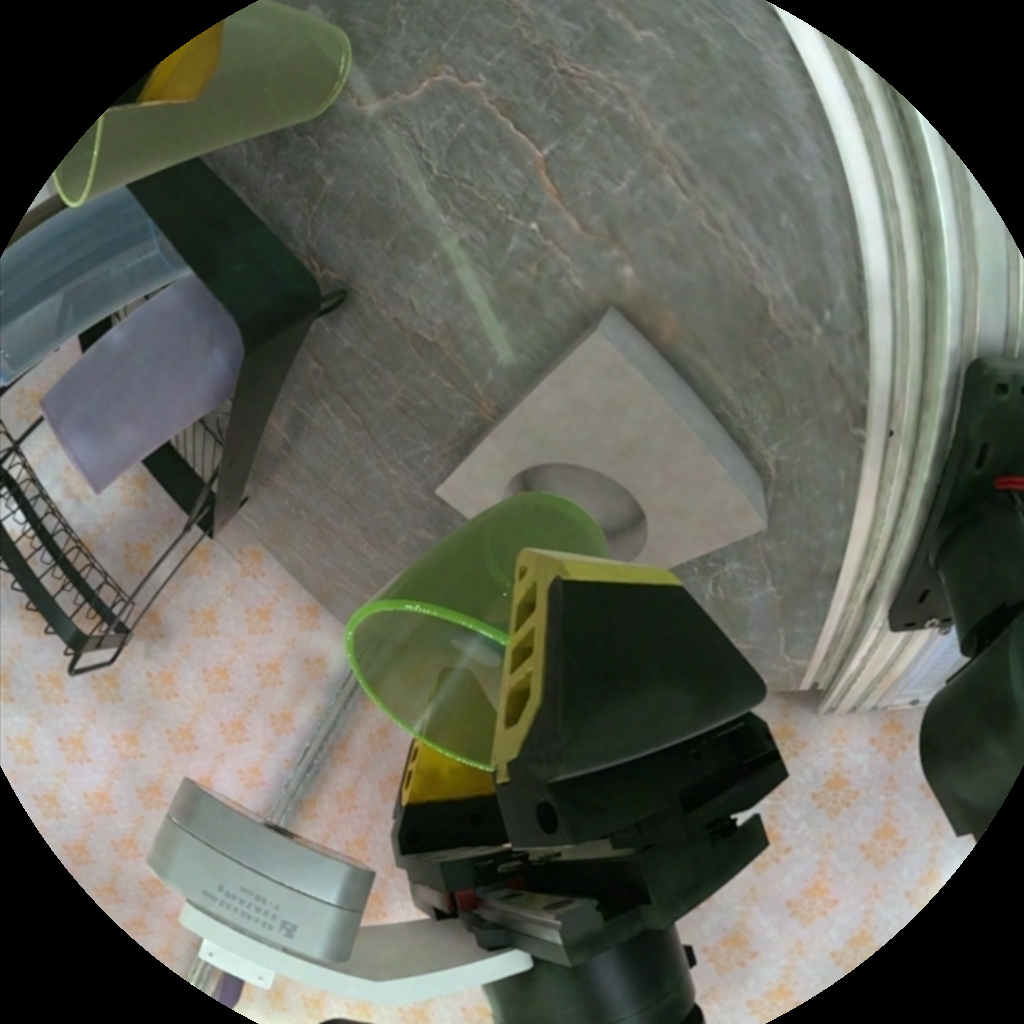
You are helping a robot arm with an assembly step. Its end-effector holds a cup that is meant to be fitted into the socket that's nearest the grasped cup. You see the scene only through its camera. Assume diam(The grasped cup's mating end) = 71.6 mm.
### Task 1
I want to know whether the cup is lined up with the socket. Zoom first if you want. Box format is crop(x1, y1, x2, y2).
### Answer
crop(310, 390, 730, 810)
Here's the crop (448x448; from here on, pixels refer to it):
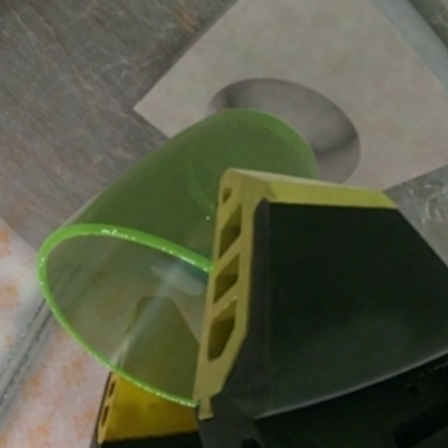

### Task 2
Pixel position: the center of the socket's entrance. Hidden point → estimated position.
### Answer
(280, 142)

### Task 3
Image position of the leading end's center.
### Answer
(249, 171)

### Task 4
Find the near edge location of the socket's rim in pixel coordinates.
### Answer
(303, 85)

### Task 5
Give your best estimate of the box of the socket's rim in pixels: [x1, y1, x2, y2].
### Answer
[204, 78, 360, 193]

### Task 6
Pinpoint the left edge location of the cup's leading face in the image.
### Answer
(186, 144)

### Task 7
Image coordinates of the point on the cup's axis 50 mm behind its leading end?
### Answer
(208, 247)

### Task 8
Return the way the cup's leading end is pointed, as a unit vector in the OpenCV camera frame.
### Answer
[0.35, -0.45, 0.82]

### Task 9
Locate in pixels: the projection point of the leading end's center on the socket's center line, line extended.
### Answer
(269, 172)

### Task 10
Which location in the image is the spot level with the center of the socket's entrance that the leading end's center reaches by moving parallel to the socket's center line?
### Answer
(261, 142)

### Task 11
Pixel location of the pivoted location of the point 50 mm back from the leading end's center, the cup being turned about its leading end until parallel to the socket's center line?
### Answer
(207, 270)

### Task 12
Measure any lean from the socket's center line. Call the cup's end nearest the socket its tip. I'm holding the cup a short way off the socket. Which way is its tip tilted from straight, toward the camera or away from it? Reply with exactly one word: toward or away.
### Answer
away

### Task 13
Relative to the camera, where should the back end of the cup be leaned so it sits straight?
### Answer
Away from the camera

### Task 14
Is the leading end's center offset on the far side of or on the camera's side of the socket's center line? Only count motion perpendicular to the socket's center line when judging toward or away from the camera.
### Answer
Far side

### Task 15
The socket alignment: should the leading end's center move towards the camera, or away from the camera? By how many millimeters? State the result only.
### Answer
Towards, 4 mm

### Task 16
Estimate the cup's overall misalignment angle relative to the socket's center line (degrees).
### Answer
18 degrees
